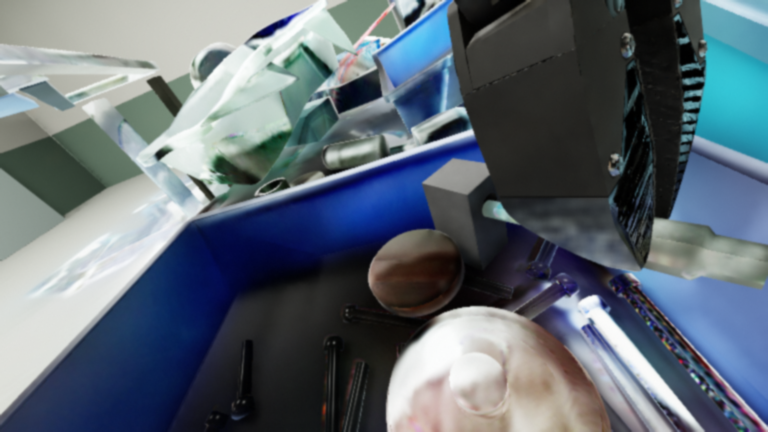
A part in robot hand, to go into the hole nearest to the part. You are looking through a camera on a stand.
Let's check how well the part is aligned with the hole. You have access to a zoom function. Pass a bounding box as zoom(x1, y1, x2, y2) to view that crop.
zoom(430, 160, 530, 260)
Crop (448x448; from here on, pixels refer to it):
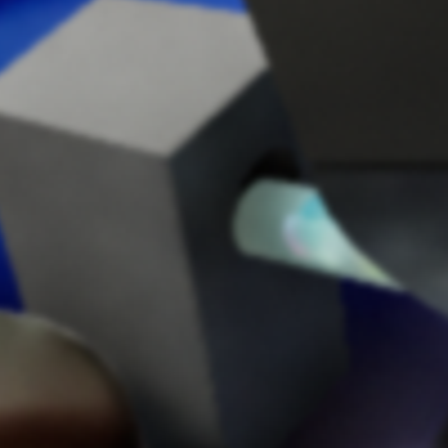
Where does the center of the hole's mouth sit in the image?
(268, 199)
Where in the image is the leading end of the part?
(258, 216)
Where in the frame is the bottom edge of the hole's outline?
(251, 251)
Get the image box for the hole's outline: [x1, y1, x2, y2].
[235, 147, 299, 250]
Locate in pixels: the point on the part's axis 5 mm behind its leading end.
(296, 225)
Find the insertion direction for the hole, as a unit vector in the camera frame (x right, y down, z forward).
[-0.61, -0.27, 0.74]
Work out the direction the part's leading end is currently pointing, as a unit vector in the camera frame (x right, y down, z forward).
[-0.58, -0.21, 0.79]
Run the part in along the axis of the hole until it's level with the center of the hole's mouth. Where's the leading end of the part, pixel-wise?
(237, 211)
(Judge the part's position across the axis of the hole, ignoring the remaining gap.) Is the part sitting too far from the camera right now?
No
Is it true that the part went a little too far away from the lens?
No
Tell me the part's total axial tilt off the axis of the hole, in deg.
5 deg
